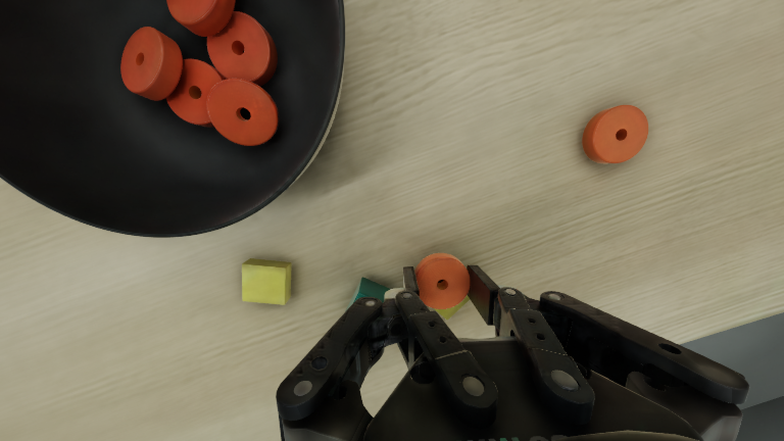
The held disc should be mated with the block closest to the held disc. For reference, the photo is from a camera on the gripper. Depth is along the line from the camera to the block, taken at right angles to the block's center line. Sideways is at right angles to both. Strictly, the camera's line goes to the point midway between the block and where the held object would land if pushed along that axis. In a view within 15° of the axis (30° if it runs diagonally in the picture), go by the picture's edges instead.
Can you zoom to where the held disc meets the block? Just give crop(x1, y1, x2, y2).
crop(380, 200, 530, 350)
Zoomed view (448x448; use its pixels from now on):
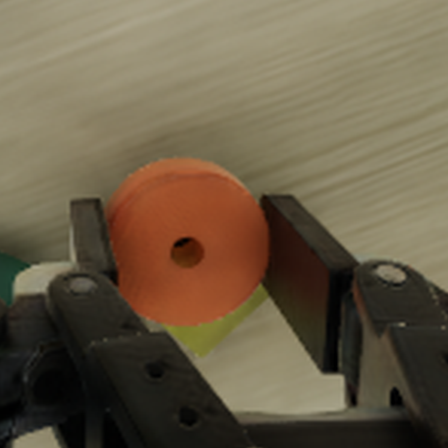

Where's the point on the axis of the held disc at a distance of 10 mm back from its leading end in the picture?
[188, 251]

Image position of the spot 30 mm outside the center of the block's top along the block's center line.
[241, 358]

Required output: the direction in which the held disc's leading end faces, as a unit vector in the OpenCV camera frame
[-0.02, -0.19, 0.98]

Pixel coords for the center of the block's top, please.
[204, 281]

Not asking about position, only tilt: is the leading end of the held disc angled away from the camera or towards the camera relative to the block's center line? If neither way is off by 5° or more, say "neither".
neither

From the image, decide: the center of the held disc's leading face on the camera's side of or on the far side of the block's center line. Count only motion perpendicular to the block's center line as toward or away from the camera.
Camera's side

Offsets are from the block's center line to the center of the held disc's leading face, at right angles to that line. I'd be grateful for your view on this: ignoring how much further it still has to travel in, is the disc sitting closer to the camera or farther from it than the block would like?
closer

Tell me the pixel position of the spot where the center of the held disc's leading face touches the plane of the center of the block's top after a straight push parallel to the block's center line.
[174, 225]

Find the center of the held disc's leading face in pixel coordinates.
[178, 231]
